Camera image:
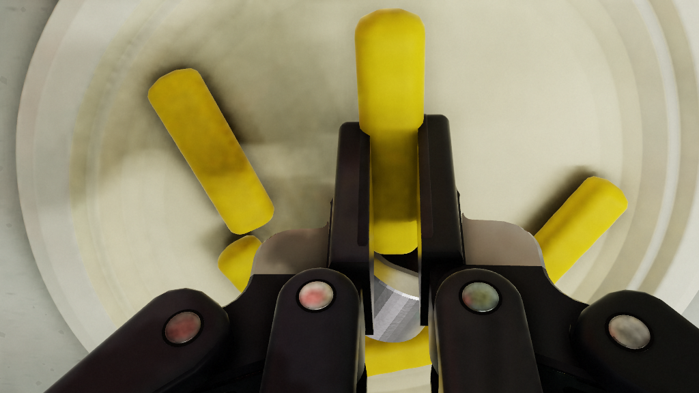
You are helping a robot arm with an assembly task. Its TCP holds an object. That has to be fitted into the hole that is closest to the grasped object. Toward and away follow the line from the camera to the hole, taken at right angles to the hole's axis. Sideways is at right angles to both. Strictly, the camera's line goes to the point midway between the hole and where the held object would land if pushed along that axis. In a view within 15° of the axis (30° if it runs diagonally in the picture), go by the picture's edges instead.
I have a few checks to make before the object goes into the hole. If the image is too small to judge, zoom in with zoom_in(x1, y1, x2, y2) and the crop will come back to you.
zoom_in(240, 40, 570, 370)
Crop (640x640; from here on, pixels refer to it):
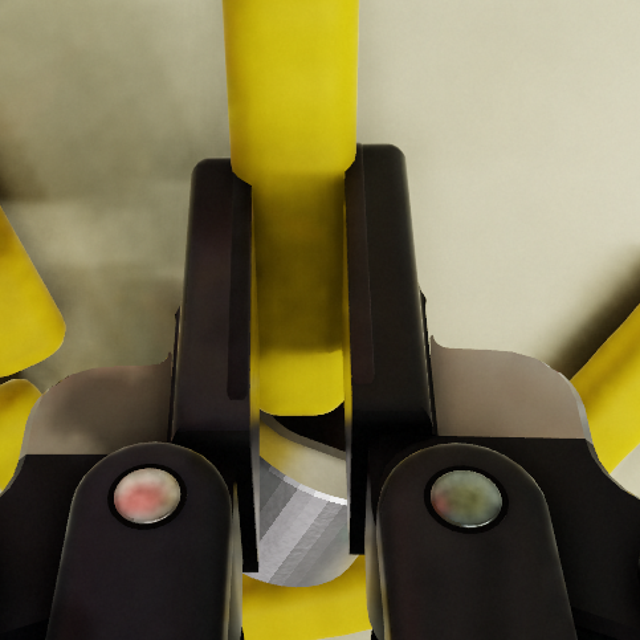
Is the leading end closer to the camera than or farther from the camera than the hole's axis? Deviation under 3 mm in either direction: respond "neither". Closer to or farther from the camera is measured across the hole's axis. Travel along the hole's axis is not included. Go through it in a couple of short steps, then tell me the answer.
Leading end at (297, 401), hole at (319, 406)
Gap along the axis ≈ 1.7 mm
Pushed straight in, it lands at (290, 410)
Its miss has a component of 20.2 px closer to the camera
Scale that way ≈ 4.86 px/mm
Offset = 20.2 / 4.86 = 4.2 mm
Answer: Closer
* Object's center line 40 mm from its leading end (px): (292, 95)
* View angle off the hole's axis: 54°
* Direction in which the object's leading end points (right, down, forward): [0.06, 0.80, 0.60]
